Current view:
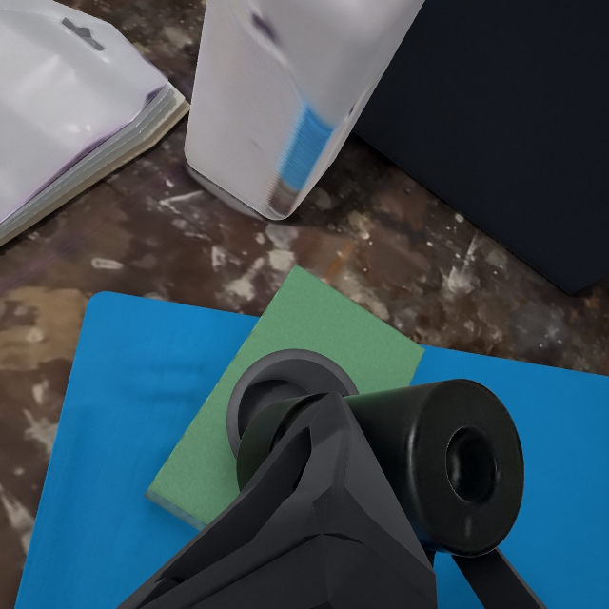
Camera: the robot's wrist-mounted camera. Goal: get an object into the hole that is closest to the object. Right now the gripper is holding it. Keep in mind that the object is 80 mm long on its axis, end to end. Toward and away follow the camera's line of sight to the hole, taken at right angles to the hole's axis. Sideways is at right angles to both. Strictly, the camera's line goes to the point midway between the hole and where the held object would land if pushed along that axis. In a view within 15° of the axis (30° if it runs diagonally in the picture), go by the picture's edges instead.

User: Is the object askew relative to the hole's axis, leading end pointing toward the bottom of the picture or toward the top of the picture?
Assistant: Up
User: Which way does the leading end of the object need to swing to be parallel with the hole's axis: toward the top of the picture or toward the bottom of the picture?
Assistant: Down
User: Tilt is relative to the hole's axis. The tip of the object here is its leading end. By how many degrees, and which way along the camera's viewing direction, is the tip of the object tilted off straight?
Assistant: 11° toward the camera
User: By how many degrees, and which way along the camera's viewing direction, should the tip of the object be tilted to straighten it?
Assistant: 11° away from the camera
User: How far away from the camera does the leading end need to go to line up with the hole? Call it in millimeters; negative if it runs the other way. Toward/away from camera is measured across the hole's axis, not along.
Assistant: +11
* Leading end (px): (291, 462)
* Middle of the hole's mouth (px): (298, 419)
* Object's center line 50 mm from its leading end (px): (386, 464)
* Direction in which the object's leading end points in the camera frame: [-0.54, 0.23, 0.81]
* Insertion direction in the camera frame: [-0.30, 0.37, 0.88]
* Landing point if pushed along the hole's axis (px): (287, 464)
